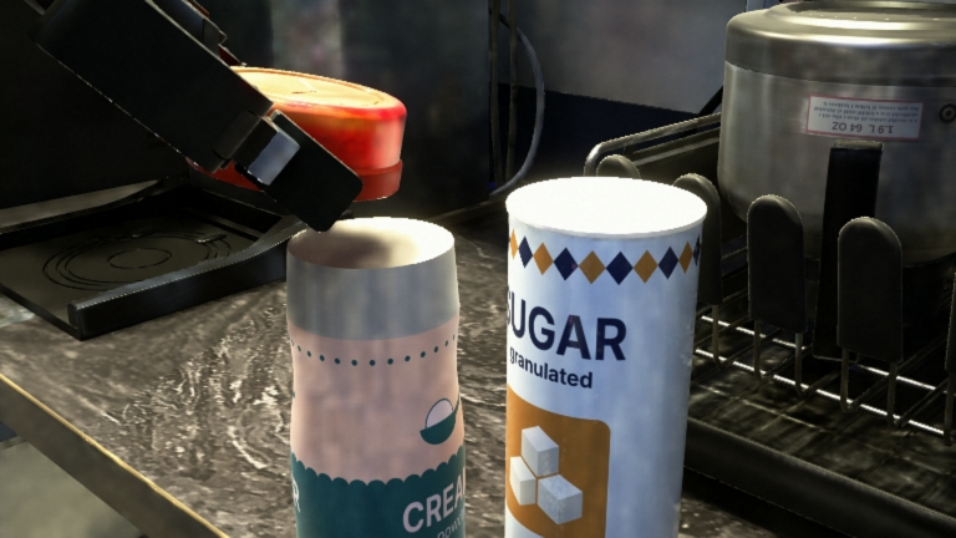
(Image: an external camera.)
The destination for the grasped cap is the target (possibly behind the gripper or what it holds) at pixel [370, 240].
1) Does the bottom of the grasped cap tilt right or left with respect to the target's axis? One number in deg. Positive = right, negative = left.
-11
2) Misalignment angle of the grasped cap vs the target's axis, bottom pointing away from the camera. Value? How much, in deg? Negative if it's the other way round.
-1
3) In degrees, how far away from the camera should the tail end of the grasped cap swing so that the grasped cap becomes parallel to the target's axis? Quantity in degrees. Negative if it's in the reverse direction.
-1
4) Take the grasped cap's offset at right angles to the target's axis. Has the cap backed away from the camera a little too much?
No
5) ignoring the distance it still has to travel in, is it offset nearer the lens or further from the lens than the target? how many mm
nearer the lens, 3 mm
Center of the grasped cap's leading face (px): (293, 171)
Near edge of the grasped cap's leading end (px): (291, 198)
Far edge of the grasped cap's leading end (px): (295, 149)
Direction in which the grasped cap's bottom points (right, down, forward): [-0.18, 0.94, 0.29]
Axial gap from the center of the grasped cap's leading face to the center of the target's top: 28 mm
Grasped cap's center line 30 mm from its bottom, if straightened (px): (288, 87)
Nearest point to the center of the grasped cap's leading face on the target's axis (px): (368, 166)
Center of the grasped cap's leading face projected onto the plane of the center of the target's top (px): (298, 246)
